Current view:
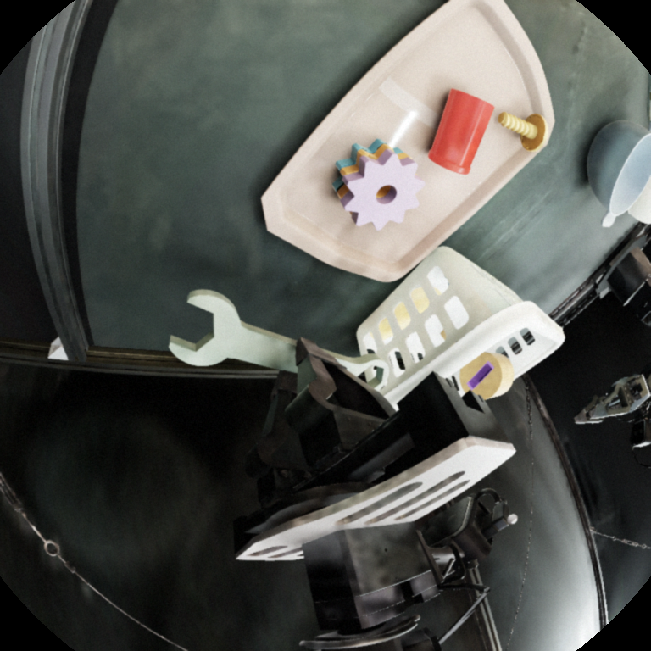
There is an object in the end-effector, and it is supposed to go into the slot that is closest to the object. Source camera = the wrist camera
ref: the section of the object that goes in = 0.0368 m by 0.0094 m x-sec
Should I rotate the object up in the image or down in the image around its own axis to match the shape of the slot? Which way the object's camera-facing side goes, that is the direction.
down
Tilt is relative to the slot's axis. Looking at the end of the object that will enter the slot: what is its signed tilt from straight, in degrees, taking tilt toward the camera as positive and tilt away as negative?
-3°
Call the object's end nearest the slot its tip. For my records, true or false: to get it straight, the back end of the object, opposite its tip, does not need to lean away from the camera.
False
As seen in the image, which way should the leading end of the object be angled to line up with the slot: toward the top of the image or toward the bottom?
top
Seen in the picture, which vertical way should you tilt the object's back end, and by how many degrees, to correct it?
Down, 11°
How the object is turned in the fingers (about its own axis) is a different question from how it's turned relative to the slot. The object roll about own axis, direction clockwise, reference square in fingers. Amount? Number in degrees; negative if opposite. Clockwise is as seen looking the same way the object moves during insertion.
-15
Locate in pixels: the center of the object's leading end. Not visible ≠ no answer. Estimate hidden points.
(381, 380)
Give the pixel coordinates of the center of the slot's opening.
(480, 375)
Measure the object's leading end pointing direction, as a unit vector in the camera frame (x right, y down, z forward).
[0.77, 0.30, 0.56]
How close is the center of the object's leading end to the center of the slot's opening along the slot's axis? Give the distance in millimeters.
Unclear at this size: roughly 163 to 204 mm. A closer look would help.
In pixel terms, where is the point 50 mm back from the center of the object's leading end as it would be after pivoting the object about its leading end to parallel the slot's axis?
(333, 381)
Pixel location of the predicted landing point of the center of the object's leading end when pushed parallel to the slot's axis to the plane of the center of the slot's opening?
(477, 375)
